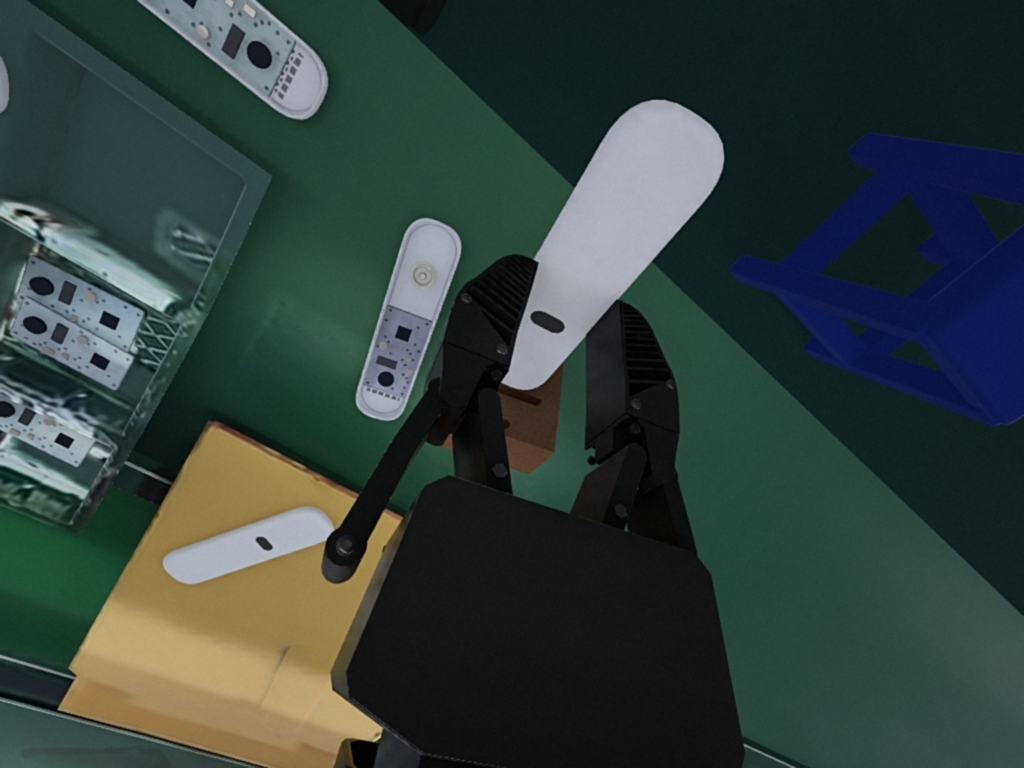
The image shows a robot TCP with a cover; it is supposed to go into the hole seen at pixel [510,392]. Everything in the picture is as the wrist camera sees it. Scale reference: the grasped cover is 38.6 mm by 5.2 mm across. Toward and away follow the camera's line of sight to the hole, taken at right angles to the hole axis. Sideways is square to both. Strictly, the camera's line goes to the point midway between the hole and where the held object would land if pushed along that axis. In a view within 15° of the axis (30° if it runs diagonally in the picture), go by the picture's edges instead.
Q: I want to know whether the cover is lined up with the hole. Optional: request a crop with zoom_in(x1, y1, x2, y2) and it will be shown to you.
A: zoom_in(400, 170, 660, 430)
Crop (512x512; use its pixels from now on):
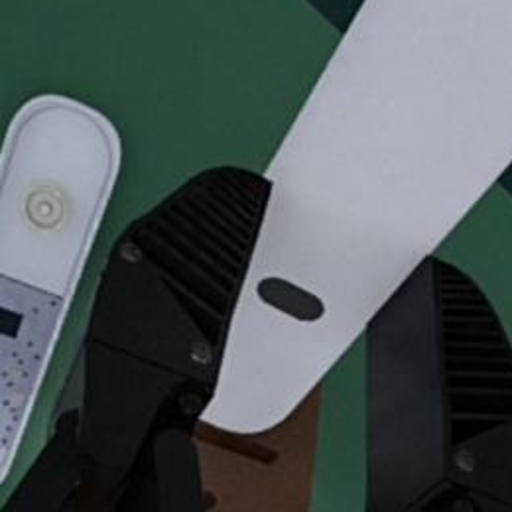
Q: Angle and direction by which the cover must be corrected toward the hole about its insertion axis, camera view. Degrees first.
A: 6° counterclockwise
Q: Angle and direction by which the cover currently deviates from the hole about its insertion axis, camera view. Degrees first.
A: 6° clockwise
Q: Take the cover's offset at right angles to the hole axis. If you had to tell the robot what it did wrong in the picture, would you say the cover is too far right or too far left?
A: I'd say it's too far left.
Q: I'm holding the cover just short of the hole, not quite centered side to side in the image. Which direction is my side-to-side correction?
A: Rightward.
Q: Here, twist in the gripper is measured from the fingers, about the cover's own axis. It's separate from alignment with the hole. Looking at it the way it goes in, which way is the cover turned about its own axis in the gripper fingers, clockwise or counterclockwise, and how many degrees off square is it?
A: 6° clockwise
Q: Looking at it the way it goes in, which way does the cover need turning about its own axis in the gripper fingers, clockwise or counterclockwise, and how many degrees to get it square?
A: 6° counterclockwise
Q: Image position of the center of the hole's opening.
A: [218, 438]
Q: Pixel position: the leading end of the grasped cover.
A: [202, 416]
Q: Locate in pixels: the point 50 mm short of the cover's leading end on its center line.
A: [276, 314]
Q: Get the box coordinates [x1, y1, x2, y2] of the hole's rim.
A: [156, 407, 279, 463]
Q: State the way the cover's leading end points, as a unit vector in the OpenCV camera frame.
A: [-0.38, 0.49, 0.79]
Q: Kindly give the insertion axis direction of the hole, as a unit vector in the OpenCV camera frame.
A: [-0.37, 0.50, 0.78]
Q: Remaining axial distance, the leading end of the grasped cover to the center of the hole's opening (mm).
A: 3.9 mm
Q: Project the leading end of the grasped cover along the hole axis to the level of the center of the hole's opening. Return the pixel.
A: [197, 423]
